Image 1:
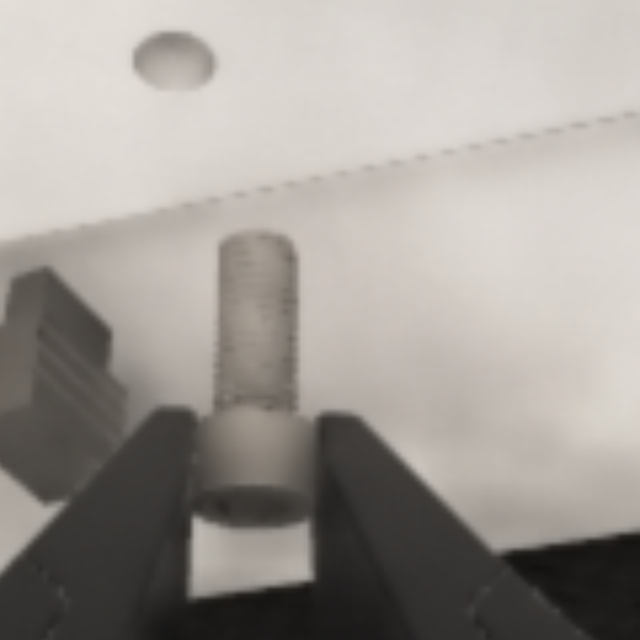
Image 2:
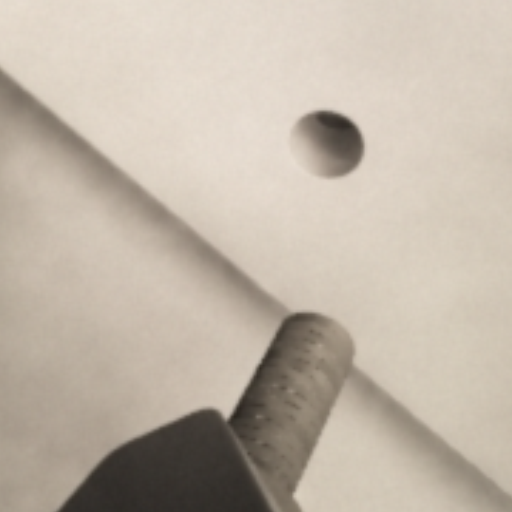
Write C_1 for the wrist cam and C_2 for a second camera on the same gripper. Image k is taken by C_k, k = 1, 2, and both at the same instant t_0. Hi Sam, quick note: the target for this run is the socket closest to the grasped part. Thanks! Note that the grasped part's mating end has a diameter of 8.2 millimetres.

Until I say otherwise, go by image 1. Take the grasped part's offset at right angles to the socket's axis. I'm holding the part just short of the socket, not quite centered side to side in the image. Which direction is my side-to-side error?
Rightward.
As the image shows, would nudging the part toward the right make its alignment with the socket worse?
Yes
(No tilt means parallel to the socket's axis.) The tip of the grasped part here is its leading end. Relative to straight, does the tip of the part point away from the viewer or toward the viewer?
toward
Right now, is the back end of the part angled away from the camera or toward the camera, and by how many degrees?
Away from the camera, 13 degrees
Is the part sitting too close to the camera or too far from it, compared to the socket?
Too far
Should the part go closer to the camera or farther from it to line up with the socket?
Closer
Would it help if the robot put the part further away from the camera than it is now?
No
